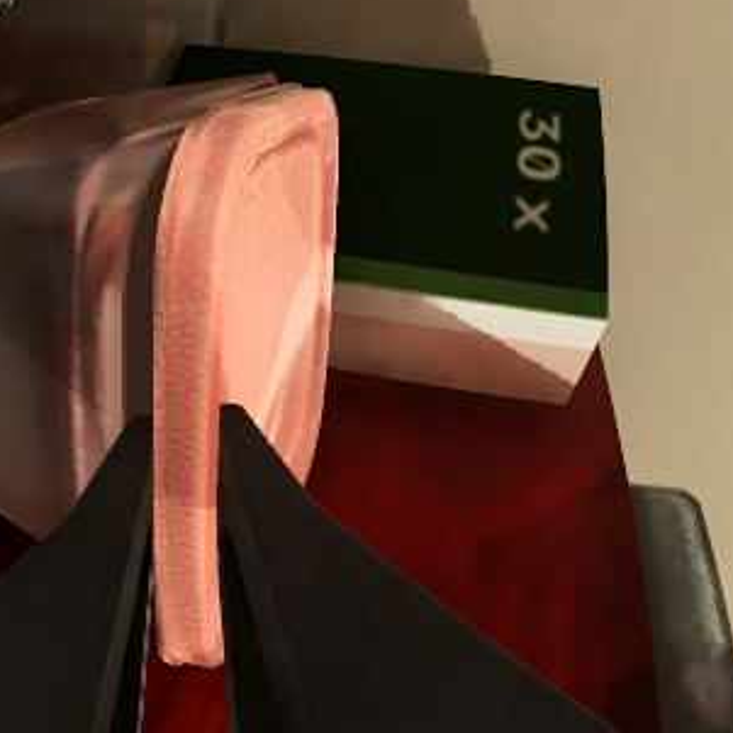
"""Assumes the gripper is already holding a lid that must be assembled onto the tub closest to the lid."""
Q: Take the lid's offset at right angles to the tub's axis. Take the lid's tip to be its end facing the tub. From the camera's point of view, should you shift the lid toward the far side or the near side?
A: The far side
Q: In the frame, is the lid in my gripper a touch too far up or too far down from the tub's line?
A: down
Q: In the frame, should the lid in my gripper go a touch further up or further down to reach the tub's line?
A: up
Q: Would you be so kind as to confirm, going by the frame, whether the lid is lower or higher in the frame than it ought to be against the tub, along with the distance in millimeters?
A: Lower, 4 mm
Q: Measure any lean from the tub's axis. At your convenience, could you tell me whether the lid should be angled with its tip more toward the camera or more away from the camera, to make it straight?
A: Toward
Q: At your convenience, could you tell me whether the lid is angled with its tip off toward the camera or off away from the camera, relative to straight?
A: Away
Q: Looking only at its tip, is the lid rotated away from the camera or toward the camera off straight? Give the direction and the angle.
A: Away from the camera, 2°
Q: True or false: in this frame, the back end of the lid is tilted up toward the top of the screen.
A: True
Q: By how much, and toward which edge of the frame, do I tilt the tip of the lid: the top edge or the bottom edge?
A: 4° toward the top edge
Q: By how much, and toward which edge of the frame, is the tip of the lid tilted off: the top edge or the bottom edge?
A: 4° toward the bottom edge
